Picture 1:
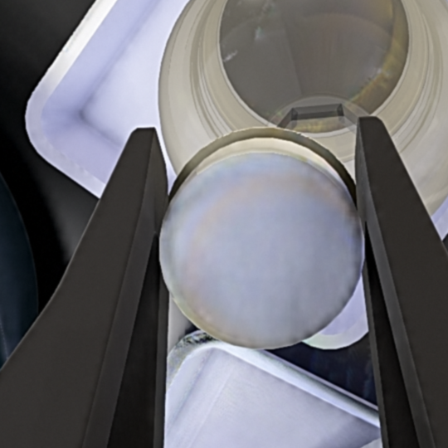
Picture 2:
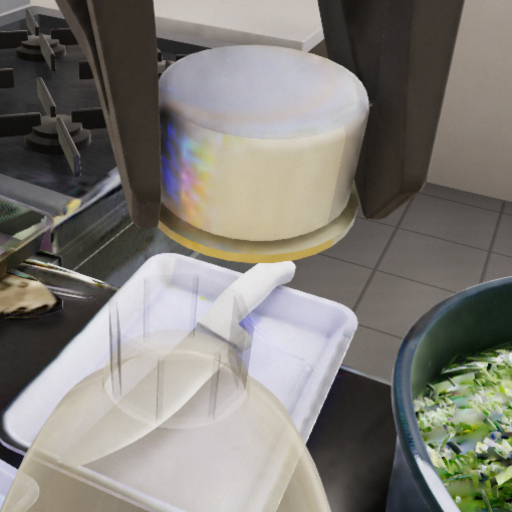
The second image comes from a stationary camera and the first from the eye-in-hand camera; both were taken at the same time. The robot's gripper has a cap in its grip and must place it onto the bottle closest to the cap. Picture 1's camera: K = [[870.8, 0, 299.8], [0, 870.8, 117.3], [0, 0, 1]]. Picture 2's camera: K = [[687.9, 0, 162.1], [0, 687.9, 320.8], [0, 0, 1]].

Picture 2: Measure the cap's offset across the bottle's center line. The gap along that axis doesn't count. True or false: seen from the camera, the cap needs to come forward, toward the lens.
True
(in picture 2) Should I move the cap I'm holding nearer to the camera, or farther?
I should move it nearer.
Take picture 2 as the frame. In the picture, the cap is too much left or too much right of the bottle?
Too much right
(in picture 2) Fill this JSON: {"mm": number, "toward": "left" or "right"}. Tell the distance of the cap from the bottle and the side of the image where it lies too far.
{"mm": 9.5, "toward": "right"}
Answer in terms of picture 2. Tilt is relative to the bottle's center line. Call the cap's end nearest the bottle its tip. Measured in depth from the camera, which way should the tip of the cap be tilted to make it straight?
Toward the camera
